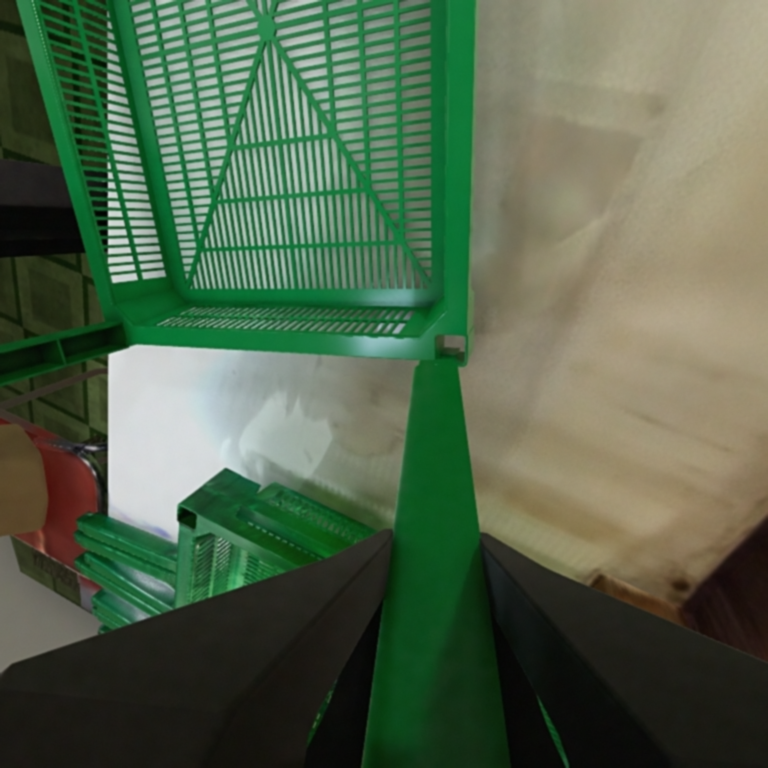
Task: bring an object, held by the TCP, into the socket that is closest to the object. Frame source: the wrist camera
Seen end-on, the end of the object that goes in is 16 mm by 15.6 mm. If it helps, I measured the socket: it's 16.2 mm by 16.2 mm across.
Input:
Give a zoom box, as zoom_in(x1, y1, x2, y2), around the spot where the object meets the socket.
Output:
zoom_in(330, 280, 490, 440)
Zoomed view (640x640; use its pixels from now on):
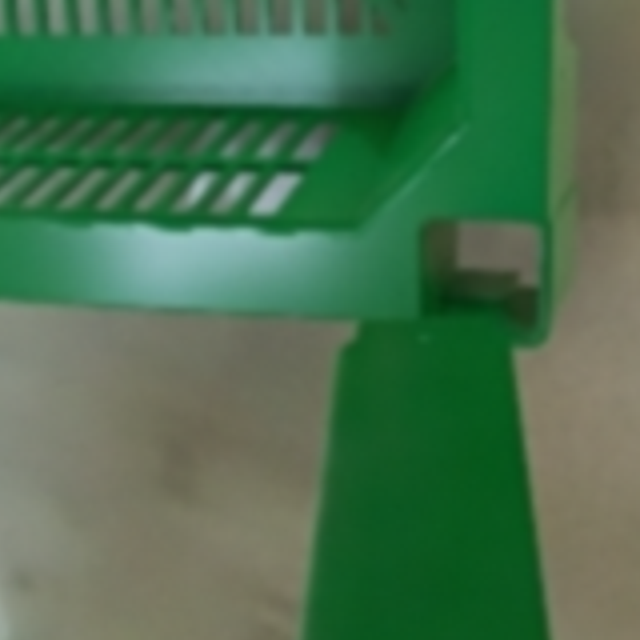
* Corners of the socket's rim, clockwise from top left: [421, 219], [541, 223], [538, 339], [421, 333]
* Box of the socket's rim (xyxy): [421, 219, 541, 339]
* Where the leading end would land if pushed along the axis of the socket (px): [477, 296]
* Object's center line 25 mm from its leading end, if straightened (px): [372, 456]
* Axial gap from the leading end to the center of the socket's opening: 35.3 mm
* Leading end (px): [423, 379]
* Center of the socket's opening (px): [479, 279]
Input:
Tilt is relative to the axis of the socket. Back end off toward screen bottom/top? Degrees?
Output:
Toward screen bottom, 3°
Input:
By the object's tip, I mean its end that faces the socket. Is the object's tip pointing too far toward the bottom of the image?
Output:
No
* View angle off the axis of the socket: 18°
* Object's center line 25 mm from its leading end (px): [423, 471]
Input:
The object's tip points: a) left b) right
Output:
a
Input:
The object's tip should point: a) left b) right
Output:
b
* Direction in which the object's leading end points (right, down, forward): [0.11, -0.40, 0.91]
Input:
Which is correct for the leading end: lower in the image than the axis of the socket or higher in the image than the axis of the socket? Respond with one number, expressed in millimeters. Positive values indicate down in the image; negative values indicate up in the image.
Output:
2.5
